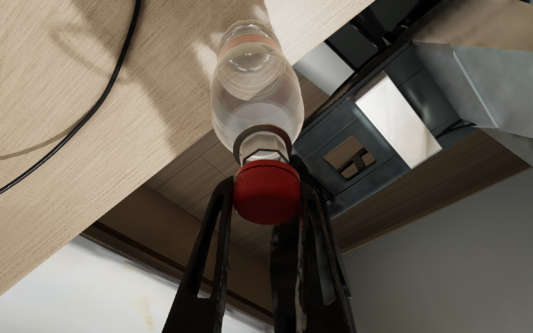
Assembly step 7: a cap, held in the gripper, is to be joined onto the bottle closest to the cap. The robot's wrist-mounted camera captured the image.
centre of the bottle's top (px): x=265, y=167
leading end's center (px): x=267, y=180
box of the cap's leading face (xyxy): [236, 159, 300, 197]
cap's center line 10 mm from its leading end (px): x=266, y=197
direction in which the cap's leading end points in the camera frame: [0.06, -0.77, 0.63]
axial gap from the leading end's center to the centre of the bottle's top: 11.8 mm
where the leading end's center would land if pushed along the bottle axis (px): x=265, y=165
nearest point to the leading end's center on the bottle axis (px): x=267, y=183
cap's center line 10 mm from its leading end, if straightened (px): x=269, y=194

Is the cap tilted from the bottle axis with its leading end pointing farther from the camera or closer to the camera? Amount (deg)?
12 degrees closer

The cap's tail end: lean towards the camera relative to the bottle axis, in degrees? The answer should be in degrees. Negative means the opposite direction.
-12

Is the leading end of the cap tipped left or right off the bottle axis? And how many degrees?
9 degrees right

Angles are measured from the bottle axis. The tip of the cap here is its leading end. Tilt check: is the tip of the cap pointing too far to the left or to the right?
right

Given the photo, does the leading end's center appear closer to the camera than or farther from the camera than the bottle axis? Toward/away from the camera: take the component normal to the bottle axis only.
closer
